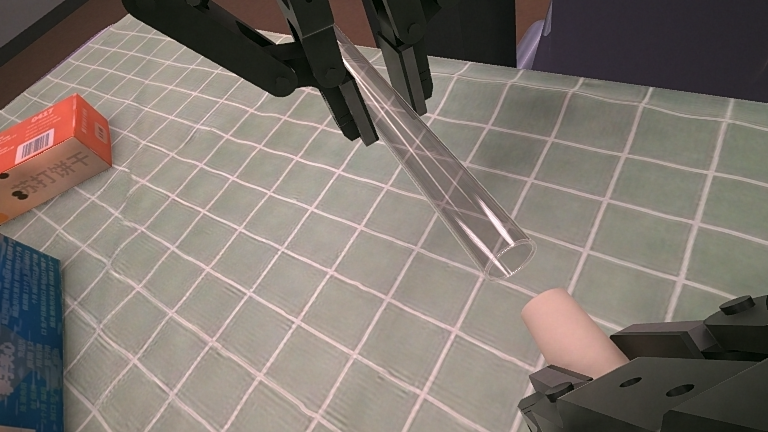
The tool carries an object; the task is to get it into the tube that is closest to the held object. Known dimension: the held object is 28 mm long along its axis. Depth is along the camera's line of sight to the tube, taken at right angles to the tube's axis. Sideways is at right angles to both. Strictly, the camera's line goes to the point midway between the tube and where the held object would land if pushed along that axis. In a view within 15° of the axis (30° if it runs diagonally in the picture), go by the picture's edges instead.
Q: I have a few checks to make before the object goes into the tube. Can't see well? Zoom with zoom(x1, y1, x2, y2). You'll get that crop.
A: zoom(460, 200, 660, 400)
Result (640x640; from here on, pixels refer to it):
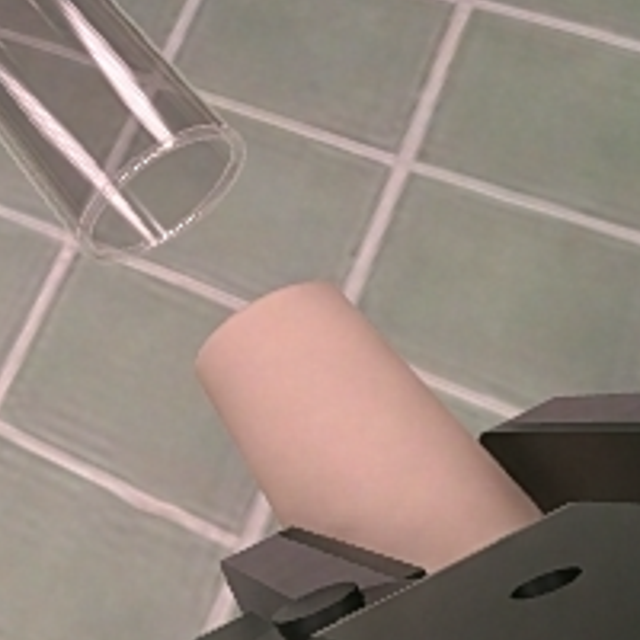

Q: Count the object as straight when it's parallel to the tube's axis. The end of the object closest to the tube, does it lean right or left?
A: It leans right.

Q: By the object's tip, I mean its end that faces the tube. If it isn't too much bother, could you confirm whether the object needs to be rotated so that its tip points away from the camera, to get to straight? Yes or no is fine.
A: No

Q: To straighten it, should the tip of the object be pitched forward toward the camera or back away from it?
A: The tip should be pitched forward toward the camera.

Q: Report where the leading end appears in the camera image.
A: (265, 330)

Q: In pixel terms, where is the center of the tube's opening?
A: (165, 201)

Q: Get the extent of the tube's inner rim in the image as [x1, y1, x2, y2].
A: [93, 141, 237, 257]

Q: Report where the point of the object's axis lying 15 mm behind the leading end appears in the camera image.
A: (366, 470)

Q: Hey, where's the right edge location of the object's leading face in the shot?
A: (336, 284)

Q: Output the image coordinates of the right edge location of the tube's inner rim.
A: (235, 148)

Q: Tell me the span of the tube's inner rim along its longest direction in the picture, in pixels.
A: 172

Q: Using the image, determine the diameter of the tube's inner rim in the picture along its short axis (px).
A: 71

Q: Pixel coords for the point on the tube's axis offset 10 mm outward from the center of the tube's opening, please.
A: (228, 276)

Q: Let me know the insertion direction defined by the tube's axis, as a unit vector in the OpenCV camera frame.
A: [-0.42, -0.66, 0.62]

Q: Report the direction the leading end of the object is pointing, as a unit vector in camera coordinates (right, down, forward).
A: [-0.33, -0.67, 0.67]

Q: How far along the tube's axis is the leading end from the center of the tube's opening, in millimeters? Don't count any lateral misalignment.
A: 16 mm

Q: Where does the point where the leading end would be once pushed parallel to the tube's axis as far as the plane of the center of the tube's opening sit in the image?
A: (160, 204)
